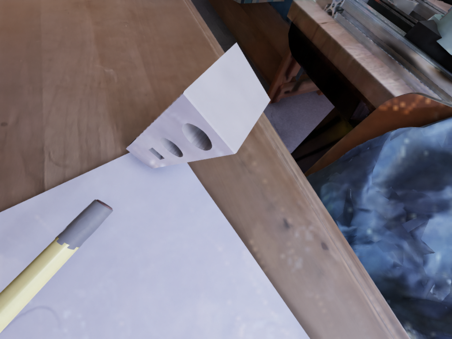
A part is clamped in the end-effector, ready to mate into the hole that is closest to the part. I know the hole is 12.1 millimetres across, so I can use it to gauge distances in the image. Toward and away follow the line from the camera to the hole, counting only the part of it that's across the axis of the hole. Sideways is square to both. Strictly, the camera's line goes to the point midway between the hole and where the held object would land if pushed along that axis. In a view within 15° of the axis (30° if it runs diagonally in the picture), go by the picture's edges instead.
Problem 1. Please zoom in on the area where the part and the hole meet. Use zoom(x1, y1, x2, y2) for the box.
zoom(30, 70, 270, 310)
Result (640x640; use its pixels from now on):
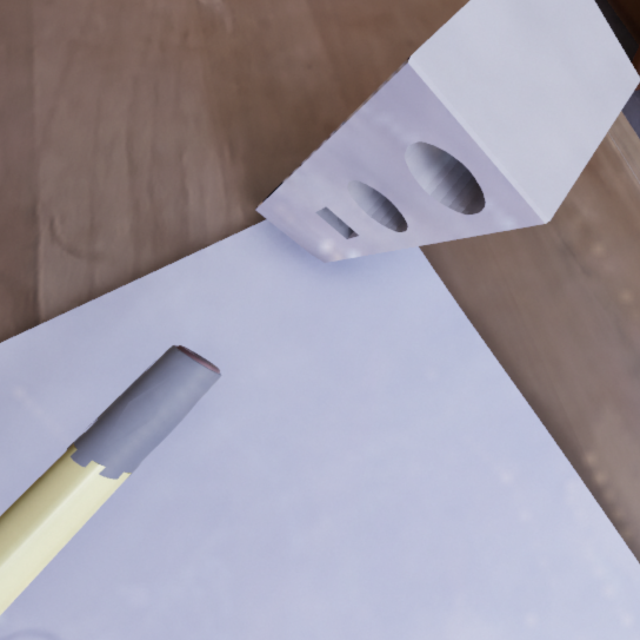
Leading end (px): (200, 357)
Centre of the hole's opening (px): (377, 207)
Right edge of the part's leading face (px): (225, 372)
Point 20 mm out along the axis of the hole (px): (293, 302)
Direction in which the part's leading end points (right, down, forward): [0.50, -0.75, 0.44]

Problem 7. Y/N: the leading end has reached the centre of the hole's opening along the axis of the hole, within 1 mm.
No
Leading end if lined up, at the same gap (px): (228, 374)
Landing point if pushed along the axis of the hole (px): (356, 192)
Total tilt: 0.8°
